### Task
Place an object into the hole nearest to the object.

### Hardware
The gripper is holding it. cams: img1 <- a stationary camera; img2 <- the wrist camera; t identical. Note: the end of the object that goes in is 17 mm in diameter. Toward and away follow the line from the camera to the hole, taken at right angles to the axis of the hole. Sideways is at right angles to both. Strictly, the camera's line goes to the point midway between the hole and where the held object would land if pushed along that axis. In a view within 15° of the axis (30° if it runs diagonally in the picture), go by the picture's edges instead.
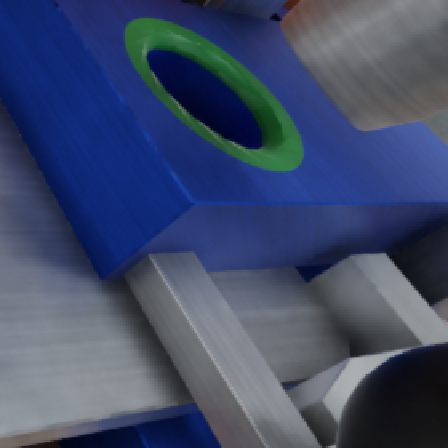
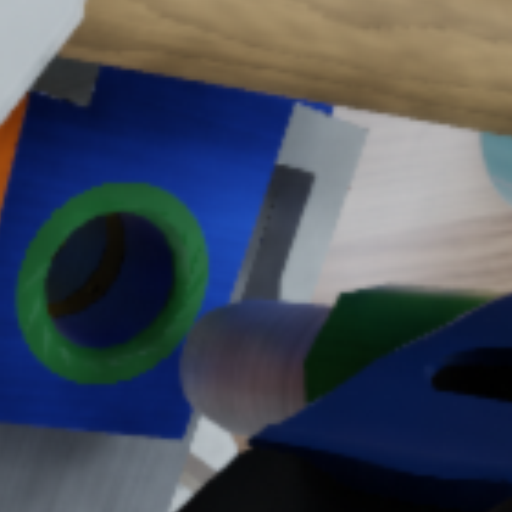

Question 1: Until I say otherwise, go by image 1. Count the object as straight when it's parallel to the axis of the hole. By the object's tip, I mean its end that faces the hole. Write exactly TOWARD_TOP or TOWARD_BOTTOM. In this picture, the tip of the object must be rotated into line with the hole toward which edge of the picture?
TOWARD_BOTTOM
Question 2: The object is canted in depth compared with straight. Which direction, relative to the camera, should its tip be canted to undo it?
Away from the camera
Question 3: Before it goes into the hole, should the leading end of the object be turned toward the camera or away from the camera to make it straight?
away
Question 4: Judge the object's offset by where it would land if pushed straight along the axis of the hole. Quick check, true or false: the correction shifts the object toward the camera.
False
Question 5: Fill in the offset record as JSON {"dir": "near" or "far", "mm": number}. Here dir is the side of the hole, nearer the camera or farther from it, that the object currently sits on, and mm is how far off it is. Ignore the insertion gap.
{"dir": "near", "mm": 8.4}
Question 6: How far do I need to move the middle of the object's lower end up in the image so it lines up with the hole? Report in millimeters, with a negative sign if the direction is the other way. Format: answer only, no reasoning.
+6.9
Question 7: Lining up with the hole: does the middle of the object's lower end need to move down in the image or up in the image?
Up
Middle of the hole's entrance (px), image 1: [212, 88]
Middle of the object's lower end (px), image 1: [319, 75]
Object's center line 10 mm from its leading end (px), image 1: [418, 24]
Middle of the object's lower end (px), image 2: [220, 363]
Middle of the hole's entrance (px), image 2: [117, 285]
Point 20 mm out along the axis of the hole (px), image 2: [201, 336]
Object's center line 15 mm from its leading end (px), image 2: [310, 375]
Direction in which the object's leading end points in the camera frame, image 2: [-0.80, -0.08, 0.59]
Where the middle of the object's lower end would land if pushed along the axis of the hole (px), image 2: [169, 330]
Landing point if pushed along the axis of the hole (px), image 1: [236, 145]
